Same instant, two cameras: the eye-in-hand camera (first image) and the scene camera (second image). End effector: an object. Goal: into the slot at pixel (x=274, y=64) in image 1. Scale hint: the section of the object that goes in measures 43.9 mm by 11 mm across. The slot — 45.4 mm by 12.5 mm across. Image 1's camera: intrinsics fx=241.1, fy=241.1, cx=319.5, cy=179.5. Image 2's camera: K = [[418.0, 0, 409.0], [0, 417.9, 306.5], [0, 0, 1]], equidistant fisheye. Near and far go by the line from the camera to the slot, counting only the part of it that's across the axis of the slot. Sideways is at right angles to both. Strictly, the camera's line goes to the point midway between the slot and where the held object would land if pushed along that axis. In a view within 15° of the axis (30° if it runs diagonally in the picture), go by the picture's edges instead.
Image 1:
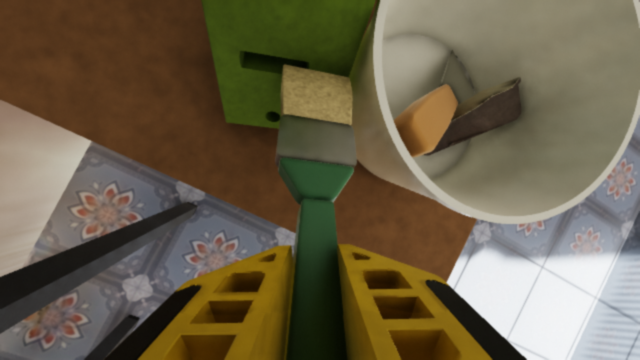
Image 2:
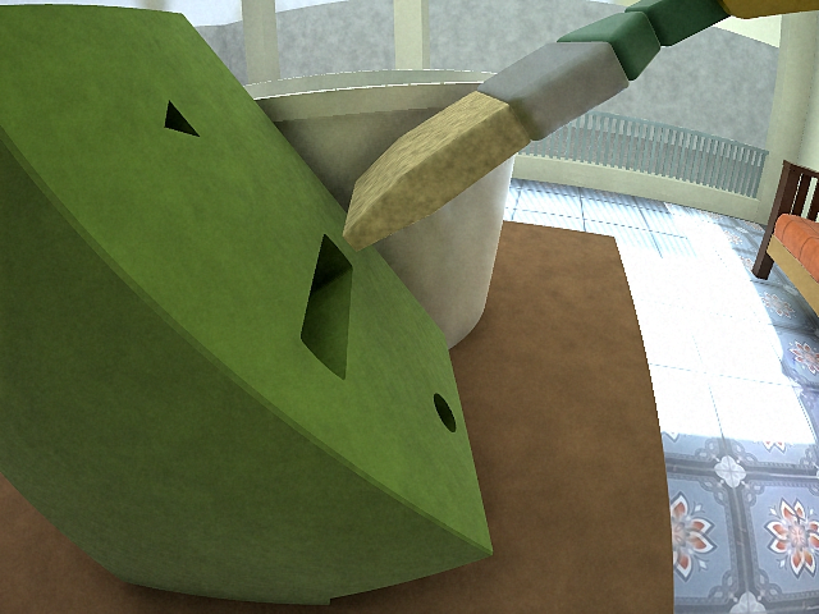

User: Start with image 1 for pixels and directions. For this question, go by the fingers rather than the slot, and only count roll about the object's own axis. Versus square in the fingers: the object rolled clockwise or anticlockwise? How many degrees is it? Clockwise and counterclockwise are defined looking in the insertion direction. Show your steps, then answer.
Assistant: Across its leading end, its midline runs from [282, 67] to [348, 80]
Square in the fingers, that would run from [283, 74] to [350, 74]
So it's rolled about 12° clockwise
Final answer: clockwise, 12 degrees

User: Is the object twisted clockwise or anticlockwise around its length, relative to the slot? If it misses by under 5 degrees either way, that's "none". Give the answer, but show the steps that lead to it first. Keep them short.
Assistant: Across its leading end, its midline runs from [282, 67] to [348, 80]
Matched to the slot, that would run from [282, 68] to [349, 79]
So it's rolled about 2° clockwise
Final answer: none

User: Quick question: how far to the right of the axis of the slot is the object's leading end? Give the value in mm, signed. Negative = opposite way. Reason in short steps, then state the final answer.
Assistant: Leading end at [316, 74], slot at [274, 64]
Gap along the axis ≈ 8.8 mm
Pushed straight in, it lands at [316, 65]
Its miss has a component of 41.7 px to the right
Scale that way ≈ 1.51 px/mm
Offset = 41.7 / 1.51 = 27.6 mm
Final answer: 27.6

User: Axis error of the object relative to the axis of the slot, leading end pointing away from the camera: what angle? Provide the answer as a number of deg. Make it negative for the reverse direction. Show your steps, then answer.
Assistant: If it were straight, the object would be seen about 37° from end-on
It's seen about 35° from end-on
Its tail end leans 37 - 35 = 2° nearer to the camera, so its leading end points further from the camera
Final answer: 2

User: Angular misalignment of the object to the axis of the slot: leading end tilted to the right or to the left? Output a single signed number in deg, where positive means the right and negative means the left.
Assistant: 1
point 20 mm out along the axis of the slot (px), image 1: [272, 85]
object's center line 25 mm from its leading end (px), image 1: [316, 100]
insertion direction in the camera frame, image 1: [-0.01, -0.87, 0.49]
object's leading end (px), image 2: [355, 210]
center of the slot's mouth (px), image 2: [332, 294]
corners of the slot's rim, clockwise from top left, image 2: [324, 231], [353, 265], [345, 384], [299, 341]
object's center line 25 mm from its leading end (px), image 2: [432, 156]
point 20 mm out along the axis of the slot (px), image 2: [407, 245]
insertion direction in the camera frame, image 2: [-0.83, 0.49, 0.26]
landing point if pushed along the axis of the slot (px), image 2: [329, 228]

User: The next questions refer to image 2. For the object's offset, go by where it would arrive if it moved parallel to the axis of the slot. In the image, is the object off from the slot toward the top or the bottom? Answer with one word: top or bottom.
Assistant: top

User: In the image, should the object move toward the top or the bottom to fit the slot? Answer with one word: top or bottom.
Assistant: bottom

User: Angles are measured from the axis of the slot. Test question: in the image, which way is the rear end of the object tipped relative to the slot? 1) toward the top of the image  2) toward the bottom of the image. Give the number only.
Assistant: 1

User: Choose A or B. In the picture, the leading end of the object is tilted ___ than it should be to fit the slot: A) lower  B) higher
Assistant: A

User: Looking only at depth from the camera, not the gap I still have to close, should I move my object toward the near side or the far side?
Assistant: Toward the near side.

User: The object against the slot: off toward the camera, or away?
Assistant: away
